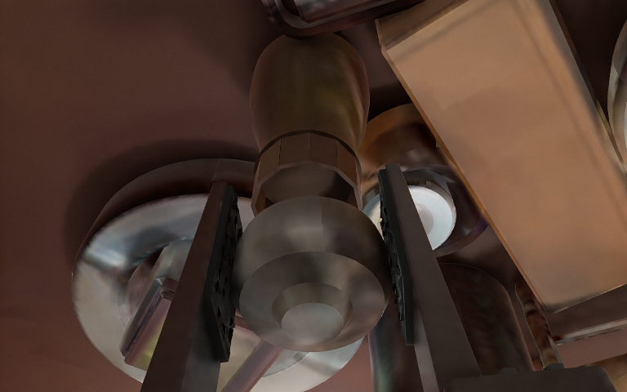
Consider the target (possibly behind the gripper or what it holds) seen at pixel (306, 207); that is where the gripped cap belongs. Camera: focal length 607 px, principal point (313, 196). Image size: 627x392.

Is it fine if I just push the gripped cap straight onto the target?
Not yet. Move the gripped cap 1.7 mm left and 6.3 mm to the far side. Then guide it straight on.
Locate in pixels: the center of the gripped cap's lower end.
(311, 253)
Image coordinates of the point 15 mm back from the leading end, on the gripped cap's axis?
(311, 291)
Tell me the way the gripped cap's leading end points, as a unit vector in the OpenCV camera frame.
[-0.02, -0.60, 0.80]
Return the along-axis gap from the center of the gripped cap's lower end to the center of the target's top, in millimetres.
30.1
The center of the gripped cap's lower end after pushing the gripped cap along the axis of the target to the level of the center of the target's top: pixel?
(312, 191)
